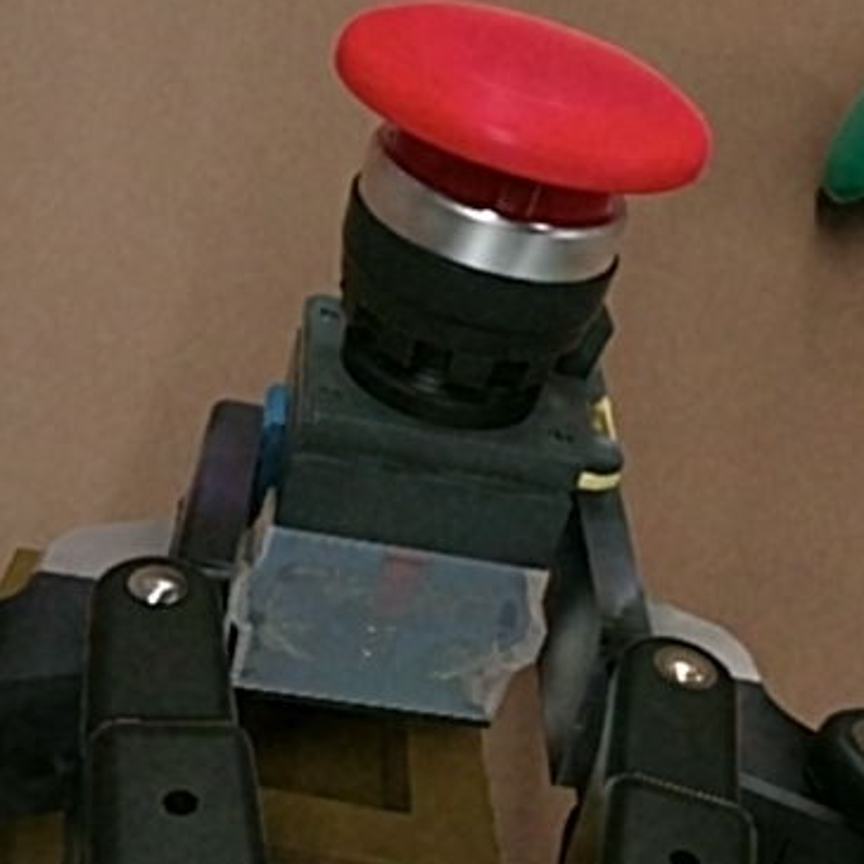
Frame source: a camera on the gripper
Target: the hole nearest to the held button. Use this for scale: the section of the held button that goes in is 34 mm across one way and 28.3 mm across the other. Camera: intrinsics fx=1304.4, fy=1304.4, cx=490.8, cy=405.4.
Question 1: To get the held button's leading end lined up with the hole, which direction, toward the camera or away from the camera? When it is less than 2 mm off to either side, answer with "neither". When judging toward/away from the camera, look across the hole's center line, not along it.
Toward
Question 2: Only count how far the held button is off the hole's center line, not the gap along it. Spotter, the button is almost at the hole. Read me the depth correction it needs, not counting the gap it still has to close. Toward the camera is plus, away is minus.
+9.3 mm
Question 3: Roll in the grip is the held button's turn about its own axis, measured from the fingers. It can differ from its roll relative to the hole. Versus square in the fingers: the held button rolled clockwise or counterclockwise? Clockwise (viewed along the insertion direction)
Counterclockwise
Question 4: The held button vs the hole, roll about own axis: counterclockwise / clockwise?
Counterclockwise
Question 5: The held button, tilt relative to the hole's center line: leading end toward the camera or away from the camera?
Away
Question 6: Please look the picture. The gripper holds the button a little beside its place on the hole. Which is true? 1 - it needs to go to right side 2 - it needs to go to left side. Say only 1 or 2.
2
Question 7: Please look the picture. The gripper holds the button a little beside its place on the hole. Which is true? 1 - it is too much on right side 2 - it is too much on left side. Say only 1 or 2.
1
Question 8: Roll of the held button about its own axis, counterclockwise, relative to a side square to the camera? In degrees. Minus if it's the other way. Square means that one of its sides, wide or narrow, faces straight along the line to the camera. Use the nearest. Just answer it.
12
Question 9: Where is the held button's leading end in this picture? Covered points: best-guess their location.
[357, 639]
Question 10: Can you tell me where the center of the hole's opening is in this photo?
[257, 699]
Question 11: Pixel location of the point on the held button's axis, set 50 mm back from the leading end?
[460, 306]
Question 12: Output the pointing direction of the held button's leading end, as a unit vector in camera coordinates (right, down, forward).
[-0.28, 0.83, 0.49]
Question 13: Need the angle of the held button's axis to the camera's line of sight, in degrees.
49°
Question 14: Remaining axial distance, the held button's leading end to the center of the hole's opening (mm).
6.6 mm
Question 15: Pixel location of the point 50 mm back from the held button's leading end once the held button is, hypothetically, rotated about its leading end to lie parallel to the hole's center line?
[471, 282]
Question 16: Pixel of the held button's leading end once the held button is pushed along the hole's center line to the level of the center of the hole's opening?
[343, 681]
